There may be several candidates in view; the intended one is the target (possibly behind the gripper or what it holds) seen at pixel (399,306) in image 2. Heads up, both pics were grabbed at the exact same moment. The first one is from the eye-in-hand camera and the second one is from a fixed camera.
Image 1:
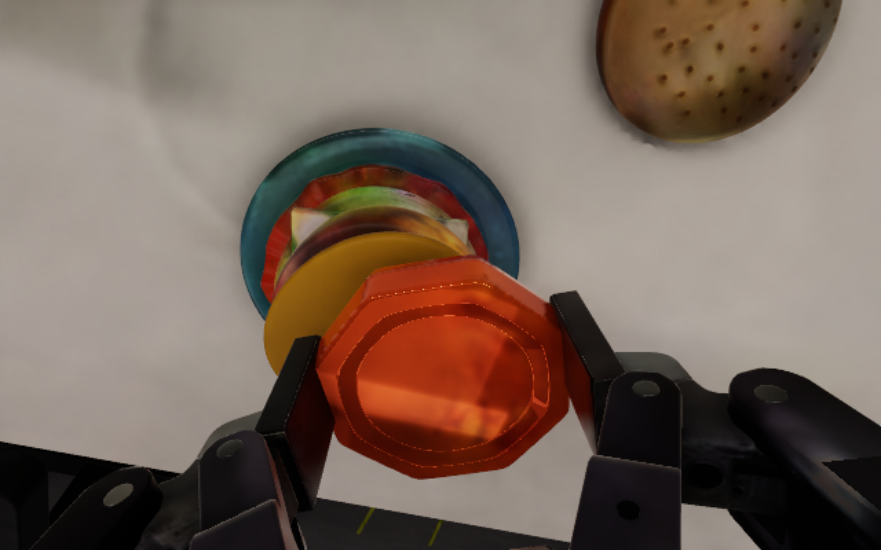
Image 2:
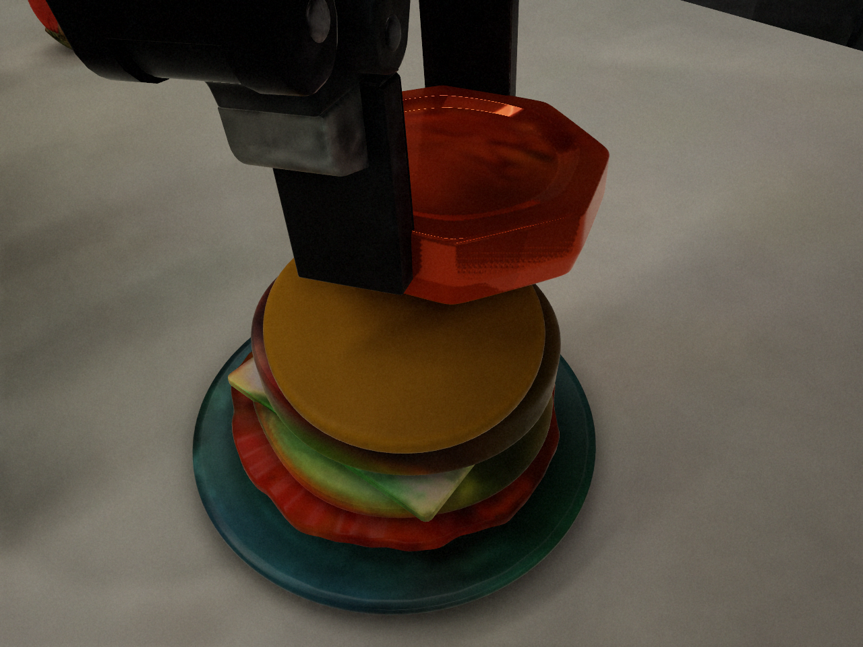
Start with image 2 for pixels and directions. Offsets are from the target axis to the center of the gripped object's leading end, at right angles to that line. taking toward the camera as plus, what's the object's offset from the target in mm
-18.0 mm
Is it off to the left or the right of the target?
right
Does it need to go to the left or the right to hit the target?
left
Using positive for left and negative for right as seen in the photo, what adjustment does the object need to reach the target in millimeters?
+10.0 mm
